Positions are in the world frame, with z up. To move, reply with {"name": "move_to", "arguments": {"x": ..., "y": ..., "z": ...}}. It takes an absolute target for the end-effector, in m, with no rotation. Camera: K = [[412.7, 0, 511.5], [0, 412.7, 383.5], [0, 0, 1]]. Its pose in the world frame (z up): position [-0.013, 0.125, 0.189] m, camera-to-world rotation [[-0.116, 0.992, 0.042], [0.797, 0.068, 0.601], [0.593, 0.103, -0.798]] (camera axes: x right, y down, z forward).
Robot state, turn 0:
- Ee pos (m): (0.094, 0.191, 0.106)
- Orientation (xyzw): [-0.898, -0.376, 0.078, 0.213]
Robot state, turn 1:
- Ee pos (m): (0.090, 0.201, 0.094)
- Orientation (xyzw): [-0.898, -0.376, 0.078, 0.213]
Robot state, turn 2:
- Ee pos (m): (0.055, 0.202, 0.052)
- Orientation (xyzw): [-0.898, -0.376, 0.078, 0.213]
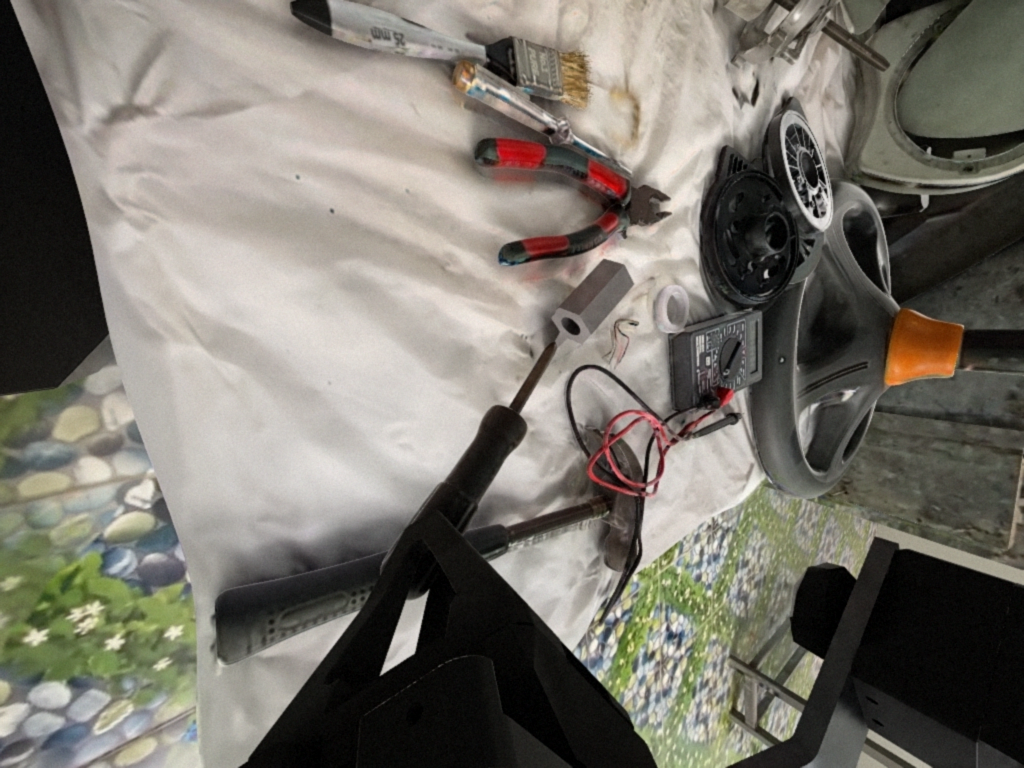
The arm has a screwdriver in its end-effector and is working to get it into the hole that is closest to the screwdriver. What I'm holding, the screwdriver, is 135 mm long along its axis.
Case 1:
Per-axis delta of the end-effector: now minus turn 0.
(-0.039, 0.011, -0.054)
